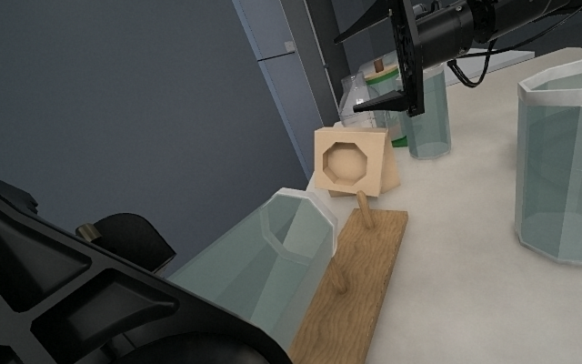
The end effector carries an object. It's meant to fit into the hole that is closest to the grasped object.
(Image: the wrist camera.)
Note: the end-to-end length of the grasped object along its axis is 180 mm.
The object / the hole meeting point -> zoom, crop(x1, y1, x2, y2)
crop(190, 114, 440, 364)
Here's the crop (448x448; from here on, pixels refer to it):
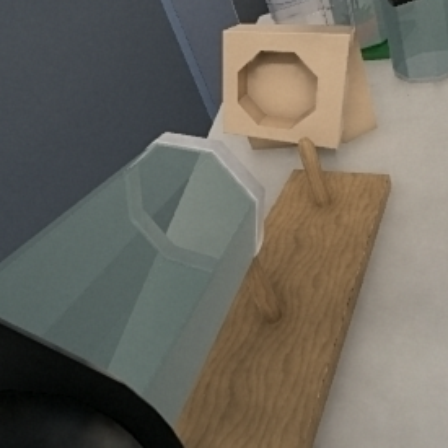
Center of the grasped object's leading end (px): (195, 199)
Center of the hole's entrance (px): (275, 90)
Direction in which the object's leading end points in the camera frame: [0.45, -0.35, 0.82]

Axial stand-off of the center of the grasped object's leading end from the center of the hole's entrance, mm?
Unclear from this far: about 184 to 225 mm. A closer look would settle it.
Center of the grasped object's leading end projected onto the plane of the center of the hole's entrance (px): (281, 96)

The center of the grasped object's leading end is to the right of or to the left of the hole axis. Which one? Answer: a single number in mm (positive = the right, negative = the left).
+6.3

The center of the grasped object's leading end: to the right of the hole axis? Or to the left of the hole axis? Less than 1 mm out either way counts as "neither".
Right

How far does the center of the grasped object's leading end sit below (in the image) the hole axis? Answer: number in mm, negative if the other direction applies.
+4.7
